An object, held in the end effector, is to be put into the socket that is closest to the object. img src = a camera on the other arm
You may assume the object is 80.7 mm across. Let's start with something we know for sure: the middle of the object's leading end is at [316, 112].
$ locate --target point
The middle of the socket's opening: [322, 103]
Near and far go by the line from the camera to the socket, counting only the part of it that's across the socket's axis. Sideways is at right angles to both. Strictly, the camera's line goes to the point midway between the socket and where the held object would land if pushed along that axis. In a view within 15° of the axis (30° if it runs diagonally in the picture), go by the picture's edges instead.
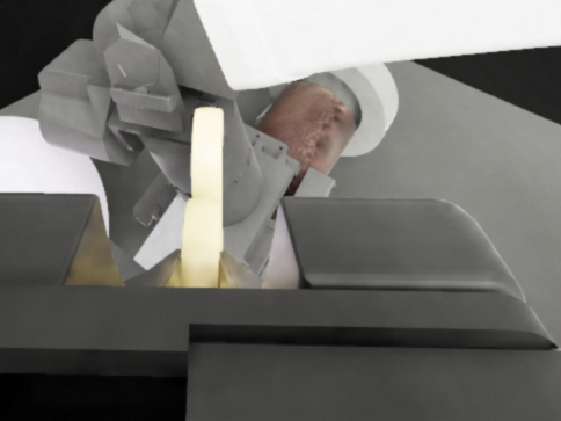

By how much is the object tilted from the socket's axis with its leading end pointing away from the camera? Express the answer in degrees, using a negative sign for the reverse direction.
-6.8
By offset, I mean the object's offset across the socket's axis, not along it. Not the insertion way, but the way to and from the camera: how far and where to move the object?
3.2 mm closer to the camera
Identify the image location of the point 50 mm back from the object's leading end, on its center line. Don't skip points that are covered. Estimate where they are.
[292, 147]
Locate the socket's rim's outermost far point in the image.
[305, 125]
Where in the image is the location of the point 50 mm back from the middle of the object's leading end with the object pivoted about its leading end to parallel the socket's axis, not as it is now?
[293, 142]
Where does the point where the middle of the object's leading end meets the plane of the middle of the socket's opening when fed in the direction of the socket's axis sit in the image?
[321, 106]
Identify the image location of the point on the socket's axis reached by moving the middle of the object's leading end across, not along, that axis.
[316, 110]
